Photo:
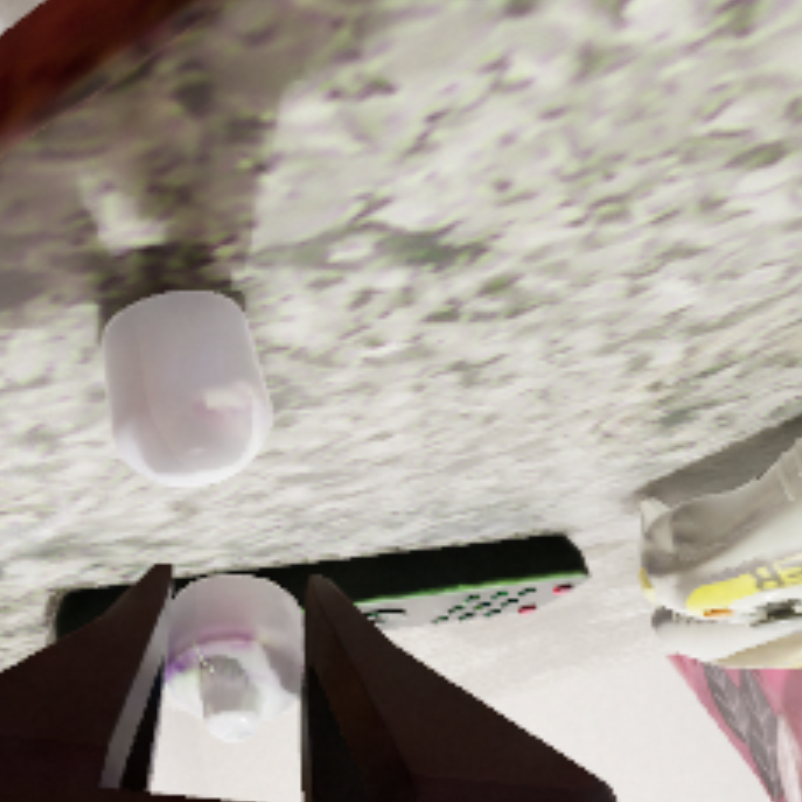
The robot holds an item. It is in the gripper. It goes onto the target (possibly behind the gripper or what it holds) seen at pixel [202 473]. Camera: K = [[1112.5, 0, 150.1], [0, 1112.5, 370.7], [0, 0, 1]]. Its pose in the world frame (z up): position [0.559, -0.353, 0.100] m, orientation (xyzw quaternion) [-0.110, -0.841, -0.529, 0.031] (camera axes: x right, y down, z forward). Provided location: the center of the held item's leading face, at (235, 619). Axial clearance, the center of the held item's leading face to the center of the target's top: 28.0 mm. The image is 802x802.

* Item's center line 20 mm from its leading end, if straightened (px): (261, 744)
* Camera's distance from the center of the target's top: 20.1 cm
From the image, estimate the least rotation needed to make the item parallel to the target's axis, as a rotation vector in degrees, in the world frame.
[-29, -10, 0]
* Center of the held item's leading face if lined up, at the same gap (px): (233, 626)
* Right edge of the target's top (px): (249, 463)
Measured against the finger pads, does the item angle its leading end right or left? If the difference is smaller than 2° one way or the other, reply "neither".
neither
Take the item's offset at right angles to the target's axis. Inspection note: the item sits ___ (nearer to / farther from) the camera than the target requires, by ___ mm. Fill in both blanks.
Nearer to, 5.1 mm
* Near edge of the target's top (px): (198, 456)
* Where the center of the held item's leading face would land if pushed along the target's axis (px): (202, 462)
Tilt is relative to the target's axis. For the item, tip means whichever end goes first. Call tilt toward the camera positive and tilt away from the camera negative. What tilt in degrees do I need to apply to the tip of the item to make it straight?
+29°
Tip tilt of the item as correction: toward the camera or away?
As correction, the tip should be tilted 29° toward the camera.
